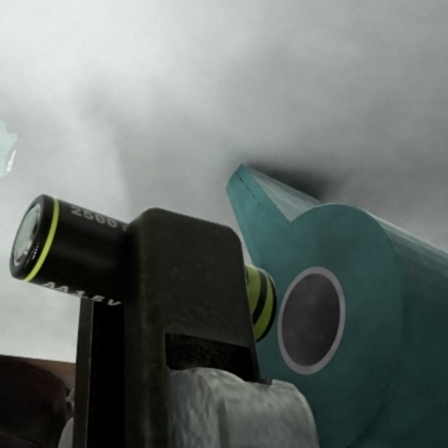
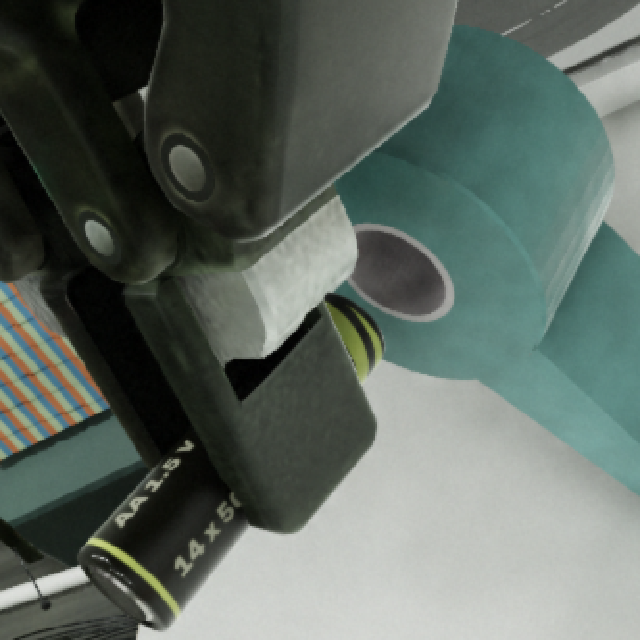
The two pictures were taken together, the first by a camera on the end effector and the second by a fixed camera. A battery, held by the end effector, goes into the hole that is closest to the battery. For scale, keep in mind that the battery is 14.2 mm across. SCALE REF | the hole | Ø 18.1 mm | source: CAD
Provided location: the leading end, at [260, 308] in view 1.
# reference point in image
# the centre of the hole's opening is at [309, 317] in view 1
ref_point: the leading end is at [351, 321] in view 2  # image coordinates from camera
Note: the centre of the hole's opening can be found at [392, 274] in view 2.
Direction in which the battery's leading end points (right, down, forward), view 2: [0.55, -0.64, 0.53]
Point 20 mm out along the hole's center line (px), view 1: [229, 285]

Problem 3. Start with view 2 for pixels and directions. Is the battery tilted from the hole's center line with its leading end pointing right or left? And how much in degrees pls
Right, 5.3 deg

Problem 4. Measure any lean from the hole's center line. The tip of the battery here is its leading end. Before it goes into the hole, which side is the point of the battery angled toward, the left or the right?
It's angled toward the right.
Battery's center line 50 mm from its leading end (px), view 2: [123, 592]
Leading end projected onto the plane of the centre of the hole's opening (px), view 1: [309, 327]

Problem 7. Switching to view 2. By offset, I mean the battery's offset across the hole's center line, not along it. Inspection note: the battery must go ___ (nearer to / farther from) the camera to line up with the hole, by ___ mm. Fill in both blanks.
Farther from, 1 mm

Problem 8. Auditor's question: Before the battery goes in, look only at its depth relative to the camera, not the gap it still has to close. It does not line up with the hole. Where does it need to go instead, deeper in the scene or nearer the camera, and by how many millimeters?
Deeper in the scene, 1 mm
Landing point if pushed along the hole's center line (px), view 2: [389, 265]

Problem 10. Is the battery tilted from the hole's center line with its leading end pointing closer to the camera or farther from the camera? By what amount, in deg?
Farther, 1.4 deg
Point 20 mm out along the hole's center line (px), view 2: [330, 368]
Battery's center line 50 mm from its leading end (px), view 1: [28, 234]

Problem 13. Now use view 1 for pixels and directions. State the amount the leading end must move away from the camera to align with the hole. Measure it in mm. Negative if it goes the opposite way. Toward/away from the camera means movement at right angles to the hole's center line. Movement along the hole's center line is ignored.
1

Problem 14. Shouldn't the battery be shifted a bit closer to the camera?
No
